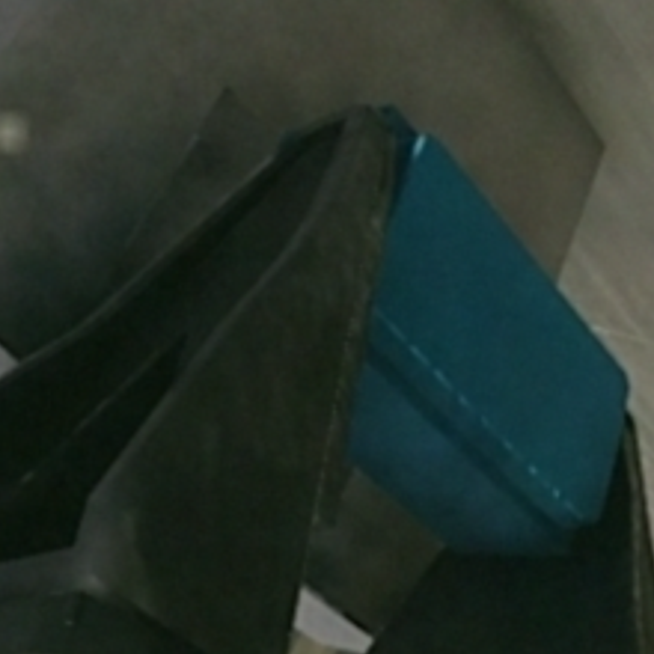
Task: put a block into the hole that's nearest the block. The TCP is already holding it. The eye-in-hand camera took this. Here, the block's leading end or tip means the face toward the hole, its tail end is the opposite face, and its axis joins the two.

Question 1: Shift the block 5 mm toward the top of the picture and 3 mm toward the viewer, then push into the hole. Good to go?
No. Tilt the block's tail end 5° toward the bottom of the picture and 2° toward the viewer, pivoting on its leading end. Then make that move, and push it straight in.
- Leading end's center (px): (377, 359)
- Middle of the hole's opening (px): (311, 328)
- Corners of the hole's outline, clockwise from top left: (226, 83), (469, 357), (391, 540), (100, 281)
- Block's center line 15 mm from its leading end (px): (463, 351)
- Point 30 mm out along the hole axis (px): (477, 326)
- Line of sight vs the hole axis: 45°
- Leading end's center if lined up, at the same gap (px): (361, 328)
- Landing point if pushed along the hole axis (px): (327, 358)
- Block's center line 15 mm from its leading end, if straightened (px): (461, 360)
